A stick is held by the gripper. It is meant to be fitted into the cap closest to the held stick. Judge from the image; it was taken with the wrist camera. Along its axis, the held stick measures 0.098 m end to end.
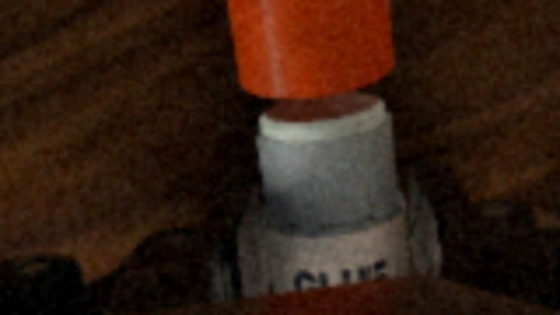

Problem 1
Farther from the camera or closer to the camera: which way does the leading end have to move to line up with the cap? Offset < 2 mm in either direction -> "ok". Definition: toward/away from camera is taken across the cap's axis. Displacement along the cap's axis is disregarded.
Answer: ok
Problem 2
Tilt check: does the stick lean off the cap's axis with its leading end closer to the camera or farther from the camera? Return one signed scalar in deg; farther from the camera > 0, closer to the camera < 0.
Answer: +6
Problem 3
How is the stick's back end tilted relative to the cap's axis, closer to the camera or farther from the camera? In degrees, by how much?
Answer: 6 degrees closer
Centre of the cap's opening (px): (317, 72)
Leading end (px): (320, 105)
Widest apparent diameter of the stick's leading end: 126 px
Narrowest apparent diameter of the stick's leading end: 30 px
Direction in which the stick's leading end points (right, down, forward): [-0.13, -0.94, -0.32]
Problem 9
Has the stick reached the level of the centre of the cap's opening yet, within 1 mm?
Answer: No
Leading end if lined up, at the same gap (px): (321, 105)
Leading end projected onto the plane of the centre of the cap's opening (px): (316, 72)
